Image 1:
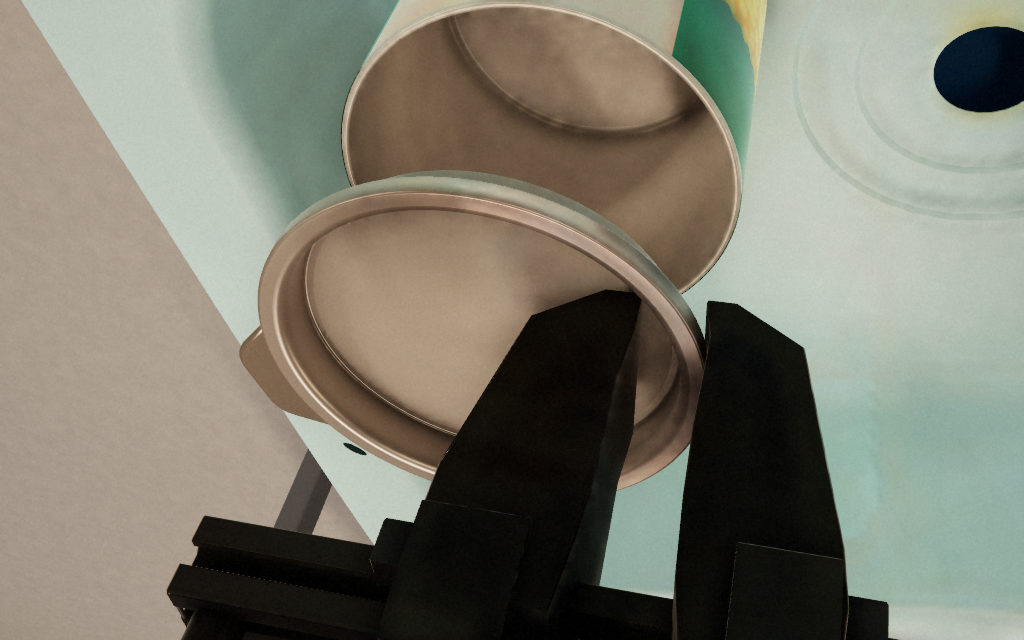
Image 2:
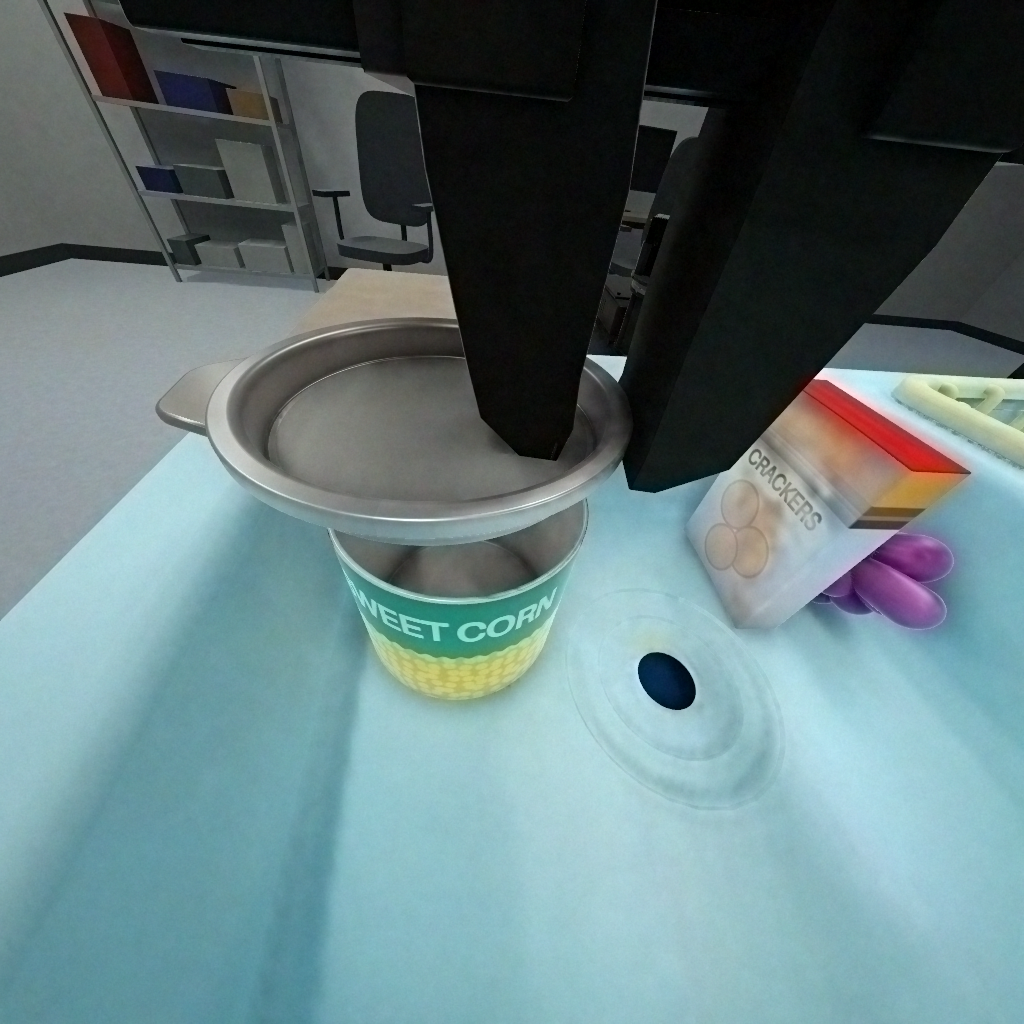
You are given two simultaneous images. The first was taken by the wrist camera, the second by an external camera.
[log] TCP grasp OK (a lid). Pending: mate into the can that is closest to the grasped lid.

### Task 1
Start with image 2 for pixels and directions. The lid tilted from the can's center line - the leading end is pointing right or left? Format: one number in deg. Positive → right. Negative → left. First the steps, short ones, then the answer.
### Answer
Leading end at [442, 428]
10 mm back along its center line: [439, 373]
If it were straight, that would be at [440, 372]
The difference has a component of 0.7 px left
At about 6.45 px/mm, that's 0.7 / 6.45 = 0.1 mm
Its back end leans asin(0.1 / 10) = 1° that way, so its leading end points right
Answer: 1

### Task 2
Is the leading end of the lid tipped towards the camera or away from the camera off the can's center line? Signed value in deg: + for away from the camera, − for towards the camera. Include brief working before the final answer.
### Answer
If it were straight, the lid would be seen about 58° from end-on
It's seen about 58° from end-on
Its back end leans 58 - 58 = 0°
Answer: 0

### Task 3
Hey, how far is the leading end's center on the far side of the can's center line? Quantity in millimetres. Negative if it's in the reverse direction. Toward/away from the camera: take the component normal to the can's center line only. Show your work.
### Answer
Image 2: leading end at [442, 428], can at [463, 490]
Image 1: leading end at [491, 320], can at [535, 183]
Let g be the gap along the axis, d the offset away from image 2's camera, and s the offset to the right in image 2
s ≈ -4.0 mm
In image 2 it looks 11.1 mm out along the axis: 0.75 g + 0.66 d + 0.02 s = 11.1
In image 1 it looks 20.1 mm out along the axis: 0.66 g - 0.65 d - 0.39 s = 20.1
Solving: g = 21.1 mm, d = -7.1 mm
Answer: -7.1
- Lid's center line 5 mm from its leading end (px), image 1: [482, 347]
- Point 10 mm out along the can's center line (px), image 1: [520, 227]
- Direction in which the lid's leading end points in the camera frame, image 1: [0.23, -0.72, 0.66]
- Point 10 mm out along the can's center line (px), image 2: [464, 456]
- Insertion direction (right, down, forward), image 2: [-0.10, 0.71, 0.70]
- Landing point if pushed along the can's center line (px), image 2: [446, 512]
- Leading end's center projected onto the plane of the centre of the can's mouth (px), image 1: [524, 222]
